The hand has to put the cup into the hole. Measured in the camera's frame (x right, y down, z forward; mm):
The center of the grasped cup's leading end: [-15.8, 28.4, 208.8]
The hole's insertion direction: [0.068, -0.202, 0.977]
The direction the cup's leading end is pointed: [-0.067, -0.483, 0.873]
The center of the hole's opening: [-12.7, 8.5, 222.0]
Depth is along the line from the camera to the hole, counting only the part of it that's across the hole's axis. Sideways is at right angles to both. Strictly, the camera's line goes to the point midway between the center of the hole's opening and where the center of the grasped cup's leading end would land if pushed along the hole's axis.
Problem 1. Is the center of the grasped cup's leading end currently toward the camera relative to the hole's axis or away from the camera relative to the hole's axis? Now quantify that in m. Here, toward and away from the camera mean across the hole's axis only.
Away, 0.0160 m

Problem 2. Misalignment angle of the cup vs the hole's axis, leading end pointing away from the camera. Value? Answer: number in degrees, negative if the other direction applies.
-12.8

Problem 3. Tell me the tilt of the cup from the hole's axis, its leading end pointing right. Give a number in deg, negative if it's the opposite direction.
-14.1
